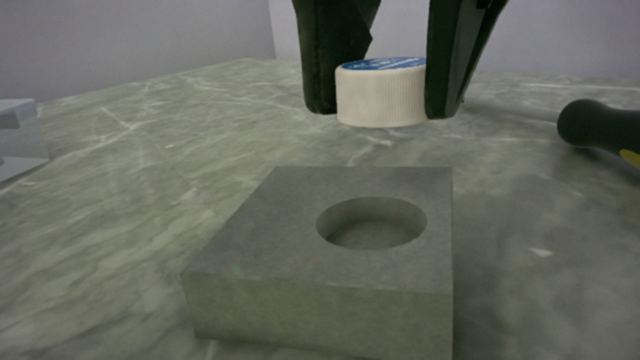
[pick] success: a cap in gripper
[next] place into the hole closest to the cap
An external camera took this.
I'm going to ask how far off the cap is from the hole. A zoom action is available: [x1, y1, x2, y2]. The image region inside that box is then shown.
[210, 0, 510, 300]
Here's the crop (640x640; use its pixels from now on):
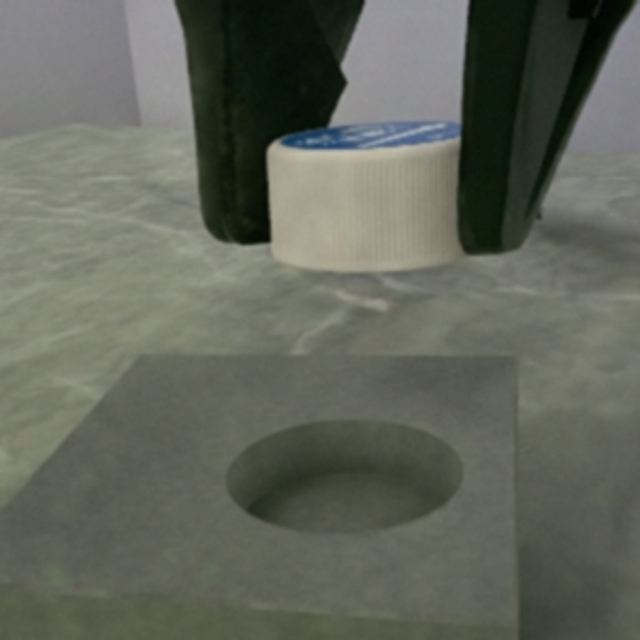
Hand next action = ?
Tilt the cap's back end 2° nearer to the camera, pivoting on its leading end. Move the cap 6.5 mm to the left and 16.6 mm nearer to the camera. Then slide it straight in.
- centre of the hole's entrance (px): (342, 470)
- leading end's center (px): (380, 244)
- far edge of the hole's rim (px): (342, 419)
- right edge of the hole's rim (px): (463, 465)
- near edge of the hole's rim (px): (343, 533)
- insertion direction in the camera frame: [0.10, 0.92, 0.39]
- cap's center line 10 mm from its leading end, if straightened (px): (377, 171)
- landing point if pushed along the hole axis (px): (387, 414)
